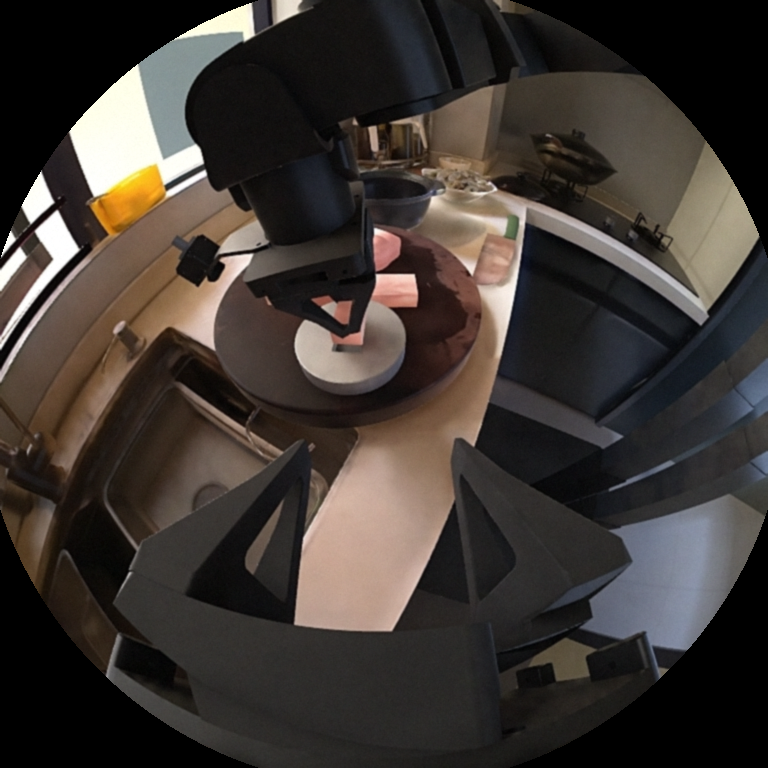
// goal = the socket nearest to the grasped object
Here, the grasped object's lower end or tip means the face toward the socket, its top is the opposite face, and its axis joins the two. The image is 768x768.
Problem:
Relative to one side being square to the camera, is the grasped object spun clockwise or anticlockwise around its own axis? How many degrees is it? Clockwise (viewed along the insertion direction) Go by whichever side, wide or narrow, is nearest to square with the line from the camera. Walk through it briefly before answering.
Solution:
Across its lower end, its midline runs from (337, 327) to (364, 328)
Square to the camera, that would run from (337, 330) to (364, 325)
So it's rolled about 16° clockwise
So: 16° clockwise

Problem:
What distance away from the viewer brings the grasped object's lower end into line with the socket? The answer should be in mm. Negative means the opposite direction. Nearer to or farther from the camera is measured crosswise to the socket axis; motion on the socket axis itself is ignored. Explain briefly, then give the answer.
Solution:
Lower end at (351, 327), socket at (349, 334)
Gap along the axis ≈ 7.5 mm
Pushed straight in, it lands at (351, 333)
Its miss has a component of 1.0 px away from the viewer
Scale that way ≈ 0.82 px/mm
Offset = 1.0 / 0.82 = 1.2 mm
So: -1.2

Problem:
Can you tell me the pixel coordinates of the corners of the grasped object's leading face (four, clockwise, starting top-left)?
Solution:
(341, 311), (367, 312), (362, 345), (333, 344)

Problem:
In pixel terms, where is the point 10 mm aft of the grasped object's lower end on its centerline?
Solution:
(349, 320)

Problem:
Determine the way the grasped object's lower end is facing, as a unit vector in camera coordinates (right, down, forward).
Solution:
[0.01, 0.47, 0.88]

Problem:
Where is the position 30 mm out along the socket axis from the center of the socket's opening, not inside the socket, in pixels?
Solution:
(345, 311)

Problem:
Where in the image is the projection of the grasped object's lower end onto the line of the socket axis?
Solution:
(348, 329)

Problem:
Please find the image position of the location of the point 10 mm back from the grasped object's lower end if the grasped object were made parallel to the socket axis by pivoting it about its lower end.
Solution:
(350, 320)
